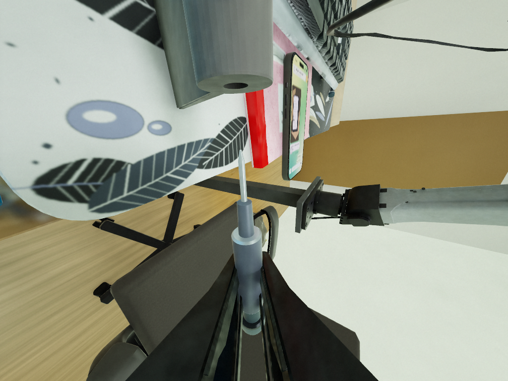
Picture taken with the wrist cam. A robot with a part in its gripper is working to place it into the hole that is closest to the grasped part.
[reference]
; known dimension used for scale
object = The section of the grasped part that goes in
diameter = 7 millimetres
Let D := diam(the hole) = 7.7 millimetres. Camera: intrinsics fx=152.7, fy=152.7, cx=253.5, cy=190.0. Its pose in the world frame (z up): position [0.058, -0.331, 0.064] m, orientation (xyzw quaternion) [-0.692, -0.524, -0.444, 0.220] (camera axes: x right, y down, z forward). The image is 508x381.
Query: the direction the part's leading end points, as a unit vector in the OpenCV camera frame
[-0.04, -0.91, -0.41]
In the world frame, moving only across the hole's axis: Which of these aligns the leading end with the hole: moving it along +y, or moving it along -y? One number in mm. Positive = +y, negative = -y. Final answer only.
1.5
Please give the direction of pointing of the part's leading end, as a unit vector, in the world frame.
[-1.00, -0.02, 0.03]
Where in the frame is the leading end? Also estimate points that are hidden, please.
[240, 149]
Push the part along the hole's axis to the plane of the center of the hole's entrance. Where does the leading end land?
[234, 84]
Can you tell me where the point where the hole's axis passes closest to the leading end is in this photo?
[241, 149]
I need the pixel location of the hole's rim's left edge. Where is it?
[223, 86]
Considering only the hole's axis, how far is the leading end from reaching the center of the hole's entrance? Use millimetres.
19.1 mm
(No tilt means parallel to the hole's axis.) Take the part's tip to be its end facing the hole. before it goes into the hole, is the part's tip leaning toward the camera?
yes
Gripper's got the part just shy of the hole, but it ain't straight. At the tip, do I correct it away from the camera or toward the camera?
Away
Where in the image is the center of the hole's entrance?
[235, 86]
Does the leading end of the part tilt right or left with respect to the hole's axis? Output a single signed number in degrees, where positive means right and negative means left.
0.9
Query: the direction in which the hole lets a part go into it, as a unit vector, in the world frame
[-1.00, 0.00, 0.00]
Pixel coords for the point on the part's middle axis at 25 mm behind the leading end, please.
[244, 211]
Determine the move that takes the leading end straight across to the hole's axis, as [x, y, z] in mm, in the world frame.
[0.0, 1.5, -0.8]
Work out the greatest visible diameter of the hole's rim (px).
25
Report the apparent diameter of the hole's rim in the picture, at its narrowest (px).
6
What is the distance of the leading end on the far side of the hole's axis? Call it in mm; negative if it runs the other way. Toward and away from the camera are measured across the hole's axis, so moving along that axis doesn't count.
-1.7
